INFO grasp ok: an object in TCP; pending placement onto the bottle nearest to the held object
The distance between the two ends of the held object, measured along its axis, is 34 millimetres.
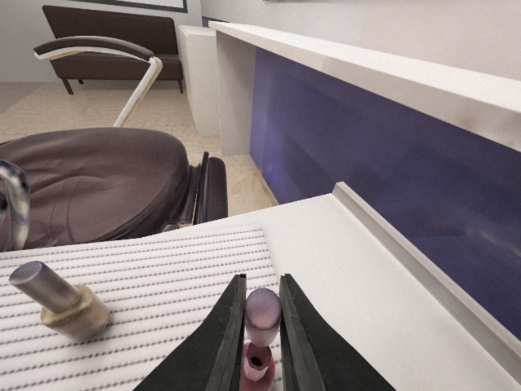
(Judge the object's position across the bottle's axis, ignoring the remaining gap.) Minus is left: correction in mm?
-1 mm
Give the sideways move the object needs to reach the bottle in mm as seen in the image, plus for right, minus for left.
-1 mm
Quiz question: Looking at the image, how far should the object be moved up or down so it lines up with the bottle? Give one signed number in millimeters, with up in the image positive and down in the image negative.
-10 mm
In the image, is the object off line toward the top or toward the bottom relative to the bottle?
Toward the top
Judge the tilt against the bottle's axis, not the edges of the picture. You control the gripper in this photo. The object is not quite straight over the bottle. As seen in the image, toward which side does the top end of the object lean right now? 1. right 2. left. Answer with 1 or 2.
2
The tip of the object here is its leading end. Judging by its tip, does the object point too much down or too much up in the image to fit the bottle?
up
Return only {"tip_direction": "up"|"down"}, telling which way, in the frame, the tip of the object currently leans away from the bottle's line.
{"tip_direction": "up"}
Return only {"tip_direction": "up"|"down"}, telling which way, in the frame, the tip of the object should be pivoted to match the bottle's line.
{"tip_direction": "down"}
